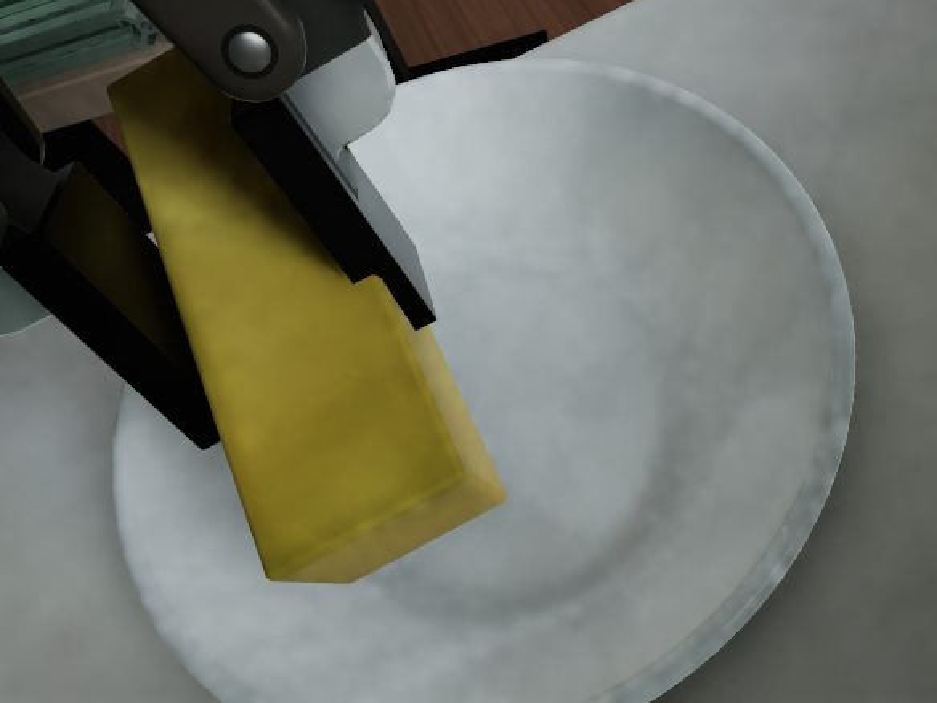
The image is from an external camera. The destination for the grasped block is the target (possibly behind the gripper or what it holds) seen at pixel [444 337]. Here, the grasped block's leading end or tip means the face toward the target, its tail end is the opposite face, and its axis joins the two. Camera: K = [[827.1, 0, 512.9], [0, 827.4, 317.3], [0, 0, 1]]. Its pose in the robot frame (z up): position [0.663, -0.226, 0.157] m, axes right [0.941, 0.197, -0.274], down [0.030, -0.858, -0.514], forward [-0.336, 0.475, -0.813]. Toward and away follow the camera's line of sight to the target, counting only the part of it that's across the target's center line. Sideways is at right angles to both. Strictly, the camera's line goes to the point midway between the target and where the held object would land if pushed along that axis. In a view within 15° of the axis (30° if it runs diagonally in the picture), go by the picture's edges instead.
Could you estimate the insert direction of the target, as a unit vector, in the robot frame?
[0.00, 0.00, -1.00]

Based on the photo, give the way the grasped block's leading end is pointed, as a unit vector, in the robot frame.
[-0.09, 0.24, -0.97]

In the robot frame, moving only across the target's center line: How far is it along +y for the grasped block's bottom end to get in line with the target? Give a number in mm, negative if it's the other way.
+3.4

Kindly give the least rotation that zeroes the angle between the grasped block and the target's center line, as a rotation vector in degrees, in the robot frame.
[-14, -5, 0]

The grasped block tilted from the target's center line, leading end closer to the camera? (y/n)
No

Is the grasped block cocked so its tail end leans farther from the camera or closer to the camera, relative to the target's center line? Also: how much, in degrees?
14° closer
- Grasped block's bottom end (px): (335, 314)
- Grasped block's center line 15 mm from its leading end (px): (293, 286)
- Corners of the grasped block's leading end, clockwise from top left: (194, 165), (325, 91), (512, 502), (347, 587)
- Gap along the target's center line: 12.5 mm
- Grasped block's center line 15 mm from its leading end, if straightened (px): (291, 264)
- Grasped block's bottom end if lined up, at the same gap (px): (418, 299)
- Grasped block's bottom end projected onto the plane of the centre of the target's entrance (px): (366, 350)
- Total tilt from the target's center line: 15°
